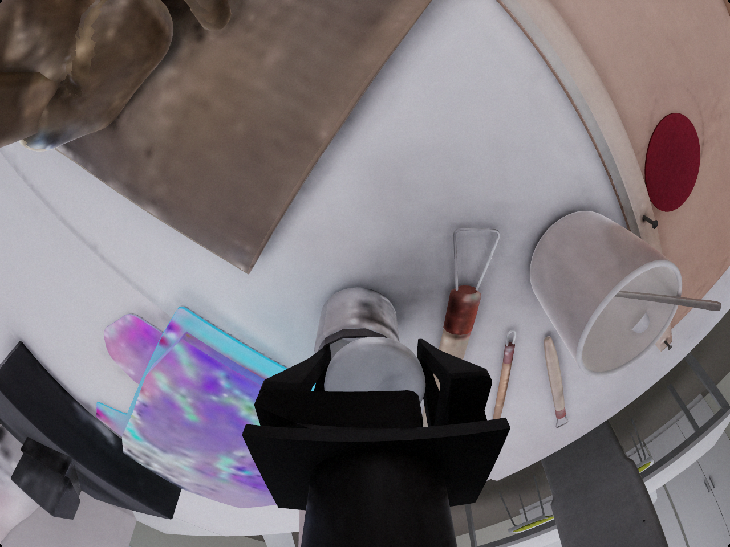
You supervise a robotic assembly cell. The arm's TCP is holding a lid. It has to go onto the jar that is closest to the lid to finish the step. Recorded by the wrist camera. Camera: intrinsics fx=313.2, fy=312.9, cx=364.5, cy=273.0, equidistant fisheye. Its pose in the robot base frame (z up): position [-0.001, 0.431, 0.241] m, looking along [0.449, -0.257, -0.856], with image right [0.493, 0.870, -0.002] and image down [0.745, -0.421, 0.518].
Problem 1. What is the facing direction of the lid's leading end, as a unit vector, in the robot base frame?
[0.33, -0.17, -0.93]

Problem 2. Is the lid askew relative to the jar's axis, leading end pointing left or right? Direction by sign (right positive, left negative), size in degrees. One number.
1

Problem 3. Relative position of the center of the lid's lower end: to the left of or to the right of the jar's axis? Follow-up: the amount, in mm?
11 mm right

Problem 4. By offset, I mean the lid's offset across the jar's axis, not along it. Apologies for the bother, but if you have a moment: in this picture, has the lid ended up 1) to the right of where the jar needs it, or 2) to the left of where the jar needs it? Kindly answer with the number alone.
1

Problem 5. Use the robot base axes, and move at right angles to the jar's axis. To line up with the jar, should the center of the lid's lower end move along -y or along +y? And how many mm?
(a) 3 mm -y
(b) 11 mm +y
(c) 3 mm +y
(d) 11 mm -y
d

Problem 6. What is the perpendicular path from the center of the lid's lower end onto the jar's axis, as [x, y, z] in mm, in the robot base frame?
[-3.0, -11.3, 0.0]

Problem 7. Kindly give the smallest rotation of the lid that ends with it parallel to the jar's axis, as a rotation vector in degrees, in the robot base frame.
[10, 19, 0]

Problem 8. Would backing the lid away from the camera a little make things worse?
No

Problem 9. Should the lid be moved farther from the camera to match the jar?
Yes

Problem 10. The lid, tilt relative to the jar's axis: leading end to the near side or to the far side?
Far side

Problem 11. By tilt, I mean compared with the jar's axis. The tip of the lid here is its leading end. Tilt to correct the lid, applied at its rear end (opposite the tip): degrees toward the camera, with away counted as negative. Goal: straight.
-22°
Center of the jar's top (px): (357, 365)
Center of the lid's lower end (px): (374, 381)
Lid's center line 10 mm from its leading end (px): (375, 389)
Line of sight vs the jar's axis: 48°
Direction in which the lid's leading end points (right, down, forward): [0.01, -0.16, 0.99]
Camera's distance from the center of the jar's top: 21.1 cm
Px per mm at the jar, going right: 1.5
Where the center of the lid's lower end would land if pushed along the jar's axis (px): (374, 362)
